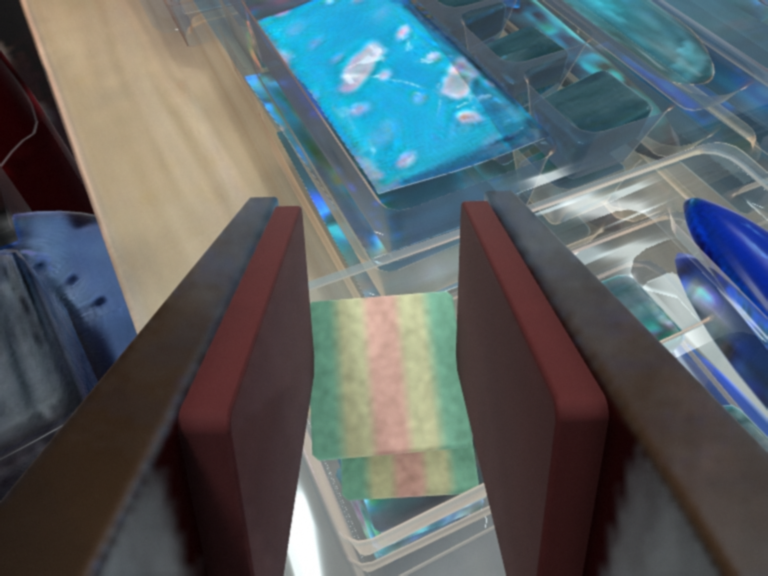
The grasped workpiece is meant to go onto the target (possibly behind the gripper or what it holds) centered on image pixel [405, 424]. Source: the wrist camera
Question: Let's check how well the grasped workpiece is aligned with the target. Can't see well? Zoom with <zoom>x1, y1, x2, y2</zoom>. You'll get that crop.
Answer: <zoom>210, 266, 520, 576</zoom>
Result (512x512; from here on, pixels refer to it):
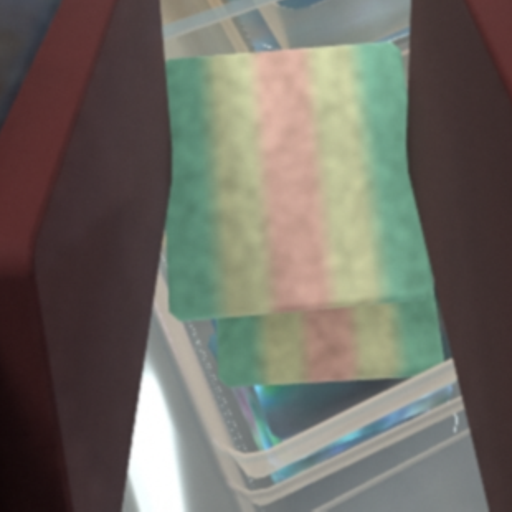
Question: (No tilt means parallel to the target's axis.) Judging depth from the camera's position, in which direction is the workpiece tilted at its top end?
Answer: Toward the camera's position
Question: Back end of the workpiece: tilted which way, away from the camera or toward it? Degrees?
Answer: Toward the camera, 14°
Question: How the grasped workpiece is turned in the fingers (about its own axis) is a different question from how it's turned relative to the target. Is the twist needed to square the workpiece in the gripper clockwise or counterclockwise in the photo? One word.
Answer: clockwise
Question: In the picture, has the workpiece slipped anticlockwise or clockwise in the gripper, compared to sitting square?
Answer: anticlockwise
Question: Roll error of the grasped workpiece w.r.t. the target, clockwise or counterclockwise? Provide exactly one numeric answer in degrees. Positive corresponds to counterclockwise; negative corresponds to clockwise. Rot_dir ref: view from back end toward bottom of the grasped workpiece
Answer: +2
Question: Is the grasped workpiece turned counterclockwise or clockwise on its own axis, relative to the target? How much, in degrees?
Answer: counterclockwise, 2°
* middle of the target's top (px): [323, 261]
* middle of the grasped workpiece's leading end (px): [290, 179]
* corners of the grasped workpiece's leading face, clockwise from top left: [161, 69], [397, 50], [431, 300], [172, 323]
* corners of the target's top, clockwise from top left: [213, 167], [416, 157], [448, 368], [215, 381]
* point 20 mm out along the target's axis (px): [328, 159]
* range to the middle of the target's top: 9.8 cm
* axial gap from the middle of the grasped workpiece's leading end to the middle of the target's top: 16 mm
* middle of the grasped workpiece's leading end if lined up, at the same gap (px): [327, 182]
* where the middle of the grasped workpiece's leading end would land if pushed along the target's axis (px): [291, 259]
